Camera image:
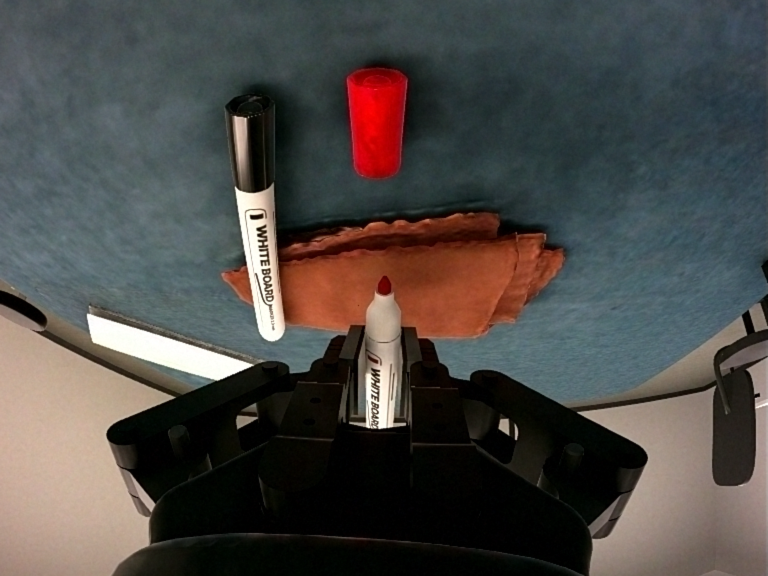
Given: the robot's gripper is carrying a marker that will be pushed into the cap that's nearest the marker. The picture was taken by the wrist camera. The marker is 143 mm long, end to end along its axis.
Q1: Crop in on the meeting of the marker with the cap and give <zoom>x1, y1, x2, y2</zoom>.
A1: <zoom>280, 120, 550, 390</zoom>
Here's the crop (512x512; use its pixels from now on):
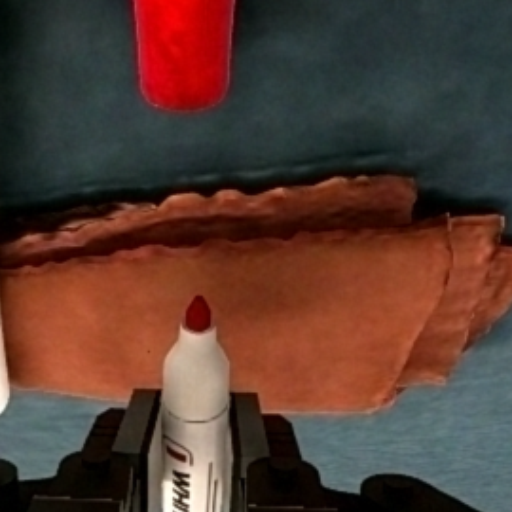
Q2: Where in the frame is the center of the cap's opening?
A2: [184, 86]
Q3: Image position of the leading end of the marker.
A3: [199, 297]
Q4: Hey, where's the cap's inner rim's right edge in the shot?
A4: [222, 87]
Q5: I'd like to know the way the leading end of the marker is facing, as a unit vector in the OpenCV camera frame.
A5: [0.03, -0.75, -0.66]
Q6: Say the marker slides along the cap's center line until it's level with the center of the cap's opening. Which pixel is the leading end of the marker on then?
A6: [201, 173]
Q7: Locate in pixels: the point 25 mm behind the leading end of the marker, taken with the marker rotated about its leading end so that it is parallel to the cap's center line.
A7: [197, 374]
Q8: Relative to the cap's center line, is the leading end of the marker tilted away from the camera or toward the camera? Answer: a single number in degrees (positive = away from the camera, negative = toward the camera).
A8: 11
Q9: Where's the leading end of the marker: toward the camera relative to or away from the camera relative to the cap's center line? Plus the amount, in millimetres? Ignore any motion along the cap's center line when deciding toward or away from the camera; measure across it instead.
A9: toward, 23 mm
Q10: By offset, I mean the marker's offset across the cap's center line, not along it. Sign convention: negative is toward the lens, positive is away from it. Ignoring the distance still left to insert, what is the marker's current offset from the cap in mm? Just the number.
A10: -23
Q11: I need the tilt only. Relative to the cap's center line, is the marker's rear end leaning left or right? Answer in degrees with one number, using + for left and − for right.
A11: 1
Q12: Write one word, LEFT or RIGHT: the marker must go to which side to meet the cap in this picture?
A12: LEFT
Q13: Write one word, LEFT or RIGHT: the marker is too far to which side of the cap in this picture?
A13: RIGHT
